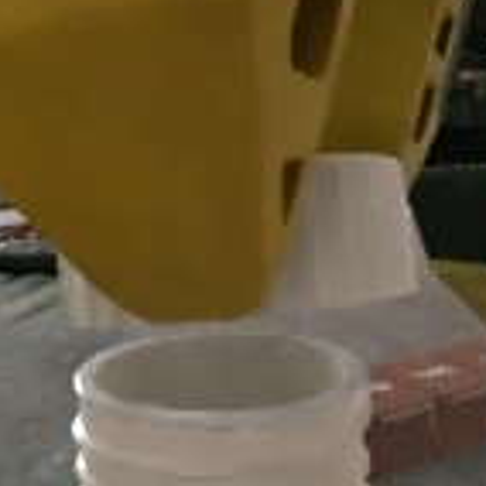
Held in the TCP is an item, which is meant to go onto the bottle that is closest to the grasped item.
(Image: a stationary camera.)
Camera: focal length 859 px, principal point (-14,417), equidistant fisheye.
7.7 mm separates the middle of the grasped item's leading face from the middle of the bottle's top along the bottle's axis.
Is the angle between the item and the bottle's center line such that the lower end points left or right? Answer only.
right
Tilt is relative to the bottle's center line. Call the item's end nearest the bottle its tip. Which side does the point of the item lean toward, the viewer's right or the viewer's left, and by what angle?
The viewer's right, 4°
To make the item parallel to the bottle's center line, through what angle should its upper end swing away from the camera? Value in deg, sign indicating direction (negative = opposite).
-9
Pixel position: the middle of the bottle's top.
(220,367)
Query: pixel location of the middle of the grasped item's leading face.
(241,303)
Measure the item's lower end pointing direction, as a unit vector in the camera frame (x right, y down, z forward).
[0.14, 0.98, 0.16]
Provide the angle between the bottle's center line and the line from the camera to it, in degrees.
73
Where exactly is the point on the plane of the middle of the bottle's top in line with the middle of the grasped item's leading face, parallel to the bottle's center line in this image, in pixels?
(243,366)
